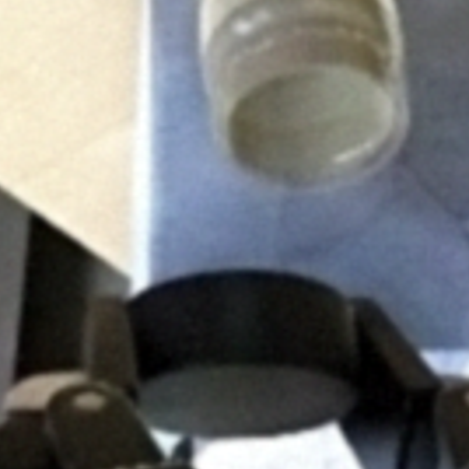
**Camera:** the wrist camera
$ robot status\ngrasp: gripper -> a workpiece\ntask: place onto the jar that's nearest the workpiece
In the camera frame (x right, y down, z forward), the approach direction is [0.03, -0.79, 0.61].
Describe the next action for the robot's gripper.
Tilt the workpiece's tail end 8° nearer to the camera, pivoting on its leading end. Move the workpiece 17 mm to the right and 8 mm nearer to the camera. Then guide it straight on.
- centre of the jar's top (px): [309, 134]
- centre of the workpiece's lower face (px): [233, 320]
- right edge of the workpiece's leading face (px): [353, 312]
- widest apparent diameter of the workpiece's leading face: 235 px
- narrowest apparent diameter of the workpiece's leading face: 94 px
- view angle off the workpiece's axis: 67°
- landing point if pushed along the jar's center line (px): [224, 170]
